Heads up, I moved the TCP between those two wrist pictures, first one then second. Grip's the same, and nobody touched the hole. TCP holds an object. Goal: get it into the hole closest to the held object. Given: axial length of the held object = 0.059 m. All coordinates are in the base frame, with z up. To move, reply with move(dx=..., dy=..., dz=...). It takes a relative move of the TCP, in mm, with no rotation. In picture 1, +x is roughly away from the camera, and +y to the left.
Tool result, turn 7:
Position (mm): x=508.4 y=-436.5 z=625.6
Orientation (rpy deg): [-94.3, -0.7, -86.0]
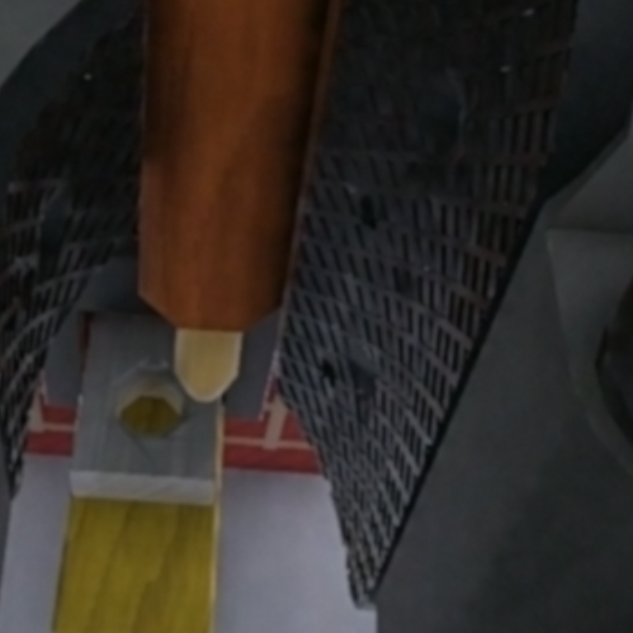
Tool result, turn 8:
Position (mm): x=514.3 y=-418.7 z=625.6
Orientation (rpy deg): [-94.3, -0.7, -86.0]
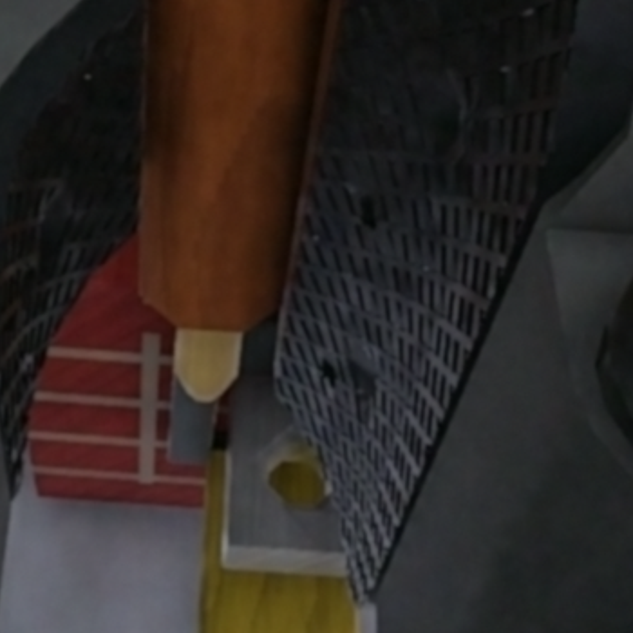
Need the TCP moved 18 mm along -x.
move(dx=-18.0, dy=0.0, dz=0.0)
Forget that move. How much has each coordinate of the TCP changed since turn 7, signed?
x=5.9 y=17.8 z=0.0
